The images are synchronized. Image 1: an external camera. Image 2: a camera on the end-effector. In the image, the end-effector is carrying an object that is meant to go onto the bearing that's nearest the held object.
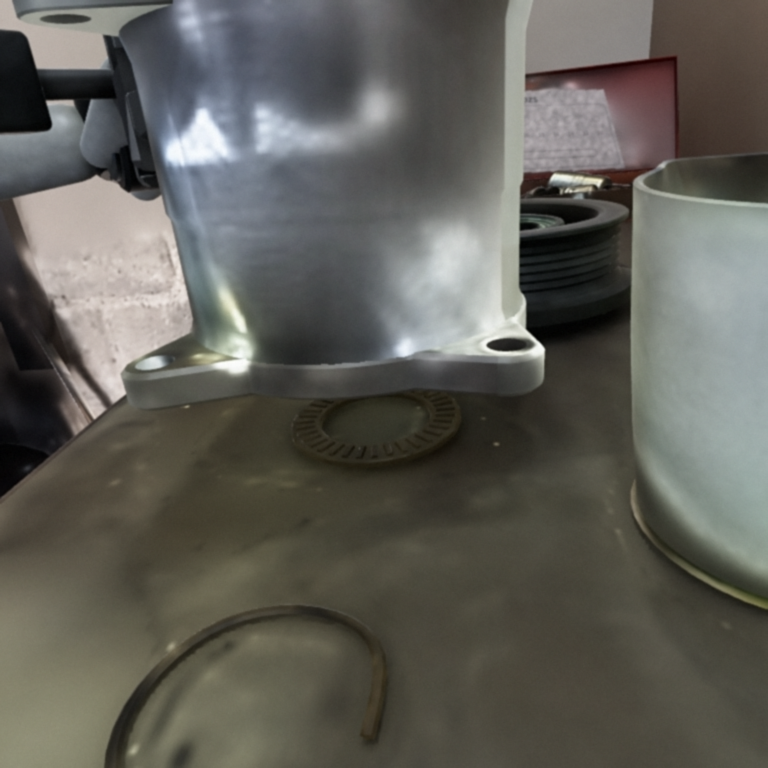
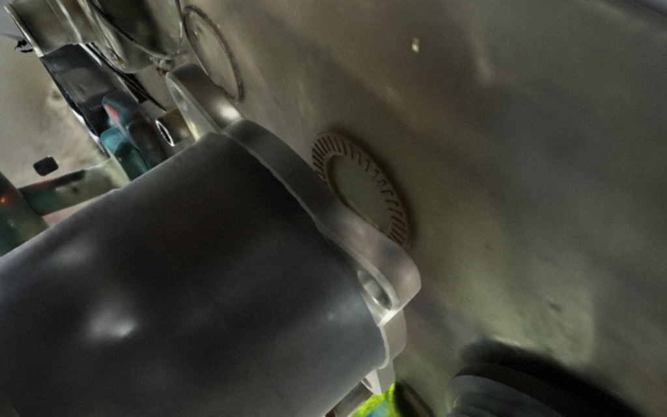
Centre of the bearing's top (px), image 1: (375, 413)
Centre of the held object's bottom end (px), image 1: (359, 334)
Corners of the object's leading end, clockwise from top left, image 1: (115, 413), (260, 296), (515, 284), (550, 407)
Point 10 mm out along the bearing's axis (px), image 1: (372, 390)
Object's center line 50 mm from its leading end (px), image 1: (344, 193)
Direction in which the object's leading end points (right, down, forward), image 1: [0.08, 0.91, 0.40]
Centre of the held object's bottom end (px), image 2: (301, 235)
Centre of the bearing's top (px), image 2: (354, 196)
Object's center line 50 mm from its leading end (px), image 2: (203, 310)
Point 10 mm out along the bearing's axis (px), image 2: (338, 208)
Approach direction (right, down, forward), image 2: [0.76, -0.55, 0.36]
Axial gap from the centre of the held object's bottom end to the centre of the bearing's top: 3.22 cm
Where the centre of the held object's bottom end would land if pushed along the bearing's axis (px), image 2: (357, 195)
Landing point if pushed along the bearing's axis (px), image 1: (369, 412)

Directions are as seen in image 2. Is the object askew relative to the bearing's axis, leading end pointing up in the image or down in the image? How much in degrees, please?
Up, 1°

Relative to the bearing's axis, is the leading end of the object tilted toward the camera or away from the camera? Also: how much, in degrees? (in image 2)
0°

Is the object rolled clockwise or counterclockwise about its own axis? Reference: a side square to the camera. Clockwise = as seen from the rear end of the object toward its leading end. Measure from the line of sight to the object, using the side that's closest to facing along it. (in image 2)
Counterclockwise

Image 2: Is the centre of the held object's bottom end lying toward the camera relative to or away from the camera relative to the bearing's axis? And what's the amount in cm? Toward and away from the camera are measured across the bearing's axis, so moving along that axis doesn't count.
Toward, 0.30 cm
